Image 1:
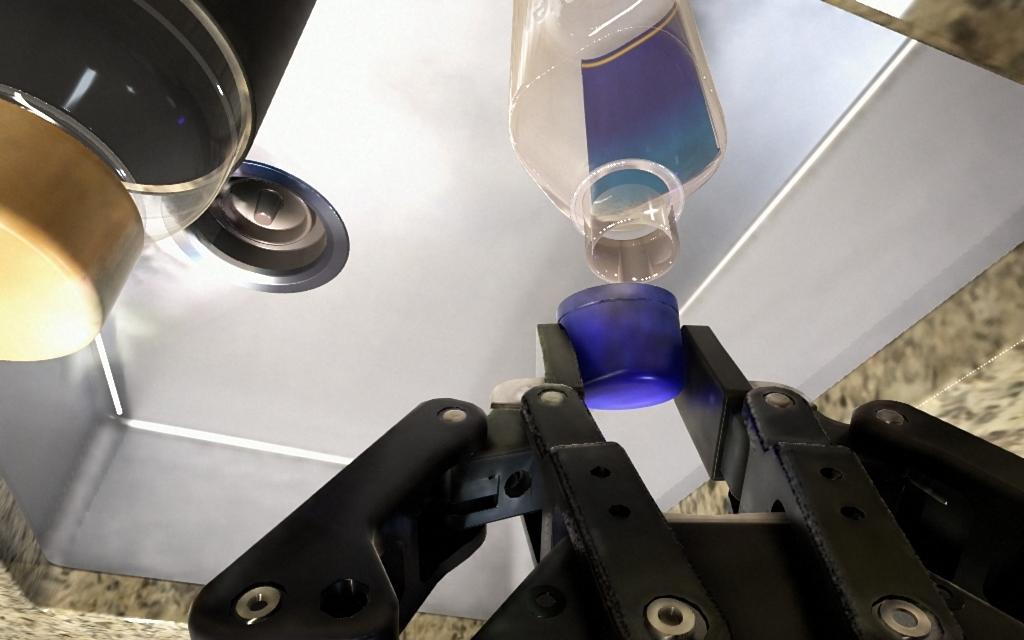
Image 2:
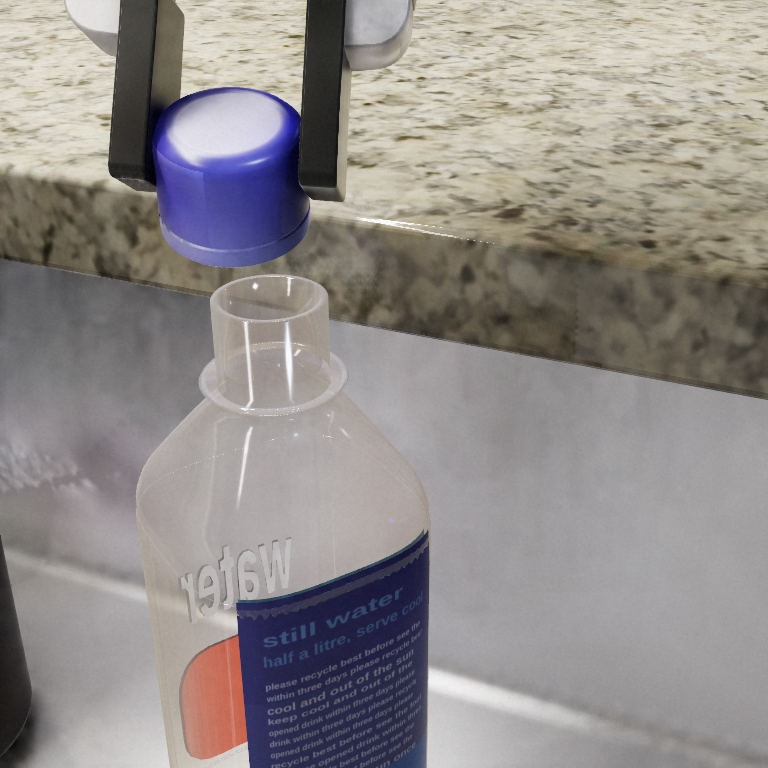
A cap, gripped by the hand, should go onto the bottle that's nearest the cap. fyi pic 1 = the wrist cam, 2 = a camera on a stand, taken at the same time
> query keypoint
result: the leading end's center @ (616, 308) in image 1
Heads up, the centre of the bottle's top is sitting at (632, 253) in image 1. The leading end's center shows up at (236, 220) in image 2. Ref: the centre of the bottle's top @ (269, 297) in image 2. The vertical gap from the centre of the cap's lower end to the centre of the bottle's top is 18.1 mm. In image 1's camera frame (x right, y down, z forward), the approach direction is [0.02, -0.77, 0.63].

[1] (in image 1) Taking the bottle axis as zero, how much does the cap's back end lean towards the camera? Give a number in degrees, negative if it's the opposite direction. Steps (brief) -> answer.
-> If it were straight, the cap would be seen about 50° from end-on
It's seen about 67° from end-on
Its back end leans 67 - 50 = 17° away from the camera, so its leading end points towards the camera
Answer: -17
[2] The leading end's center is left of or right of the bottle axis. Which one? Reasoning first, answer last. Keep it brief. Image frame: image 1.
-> Leading end at (616, 308), bottle at (632, 253)
Gap along the axis ≈ 18.1 mm
Pushed straight on, it lands at (611, 257)
Its miss has a component of 22.1 px left
Scale that way ≈ 3.74 px/mm
Offset = 22.1 / 3.74 = 5.9 mm
Answer: left
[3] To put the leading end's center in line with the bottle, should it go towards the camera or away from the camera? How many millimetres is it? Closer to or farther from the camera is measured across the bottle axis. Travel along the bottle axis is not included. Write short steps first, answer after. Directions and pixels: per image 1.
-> Image 1: leading end at (616, 308), bottle at (632, 253)
Image 2: leading end at (236, 220), bottle at (269, 297)
Let g be the gap along the axis, d the offset away from image 1's camera, and s the offset to the right in image 1
s ≈ -5.9 mm
In image 1 it looks 13.3 mm out along the axis: 0.71 g + 0.7 d + 0.02 s = 13.3
In image 2 it looks 16.2 mm out along the axis: 0.91 g - 0.41 d + 0.01 s = 16.2
Solving: g = 18.2 mm, d = 0.7 mm
Answer: towards, 0.7 mm
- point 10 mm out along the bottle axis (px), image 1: (636, 280)
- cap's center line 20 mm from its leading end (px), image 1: (622, 383)
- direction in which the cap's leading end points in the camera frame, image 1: [-0.02, -0.92, 0.39]
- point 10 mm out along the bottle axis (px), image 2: (266, 254)
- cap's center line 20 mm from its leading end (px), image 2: (228, 137)
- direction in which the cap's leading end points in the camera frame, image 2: [-0.02, 0.70, 0.71]
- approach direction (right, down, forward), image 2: [0.01, 0.88, 0.48]
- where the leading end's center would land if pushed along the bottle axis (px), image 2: (241, 300)
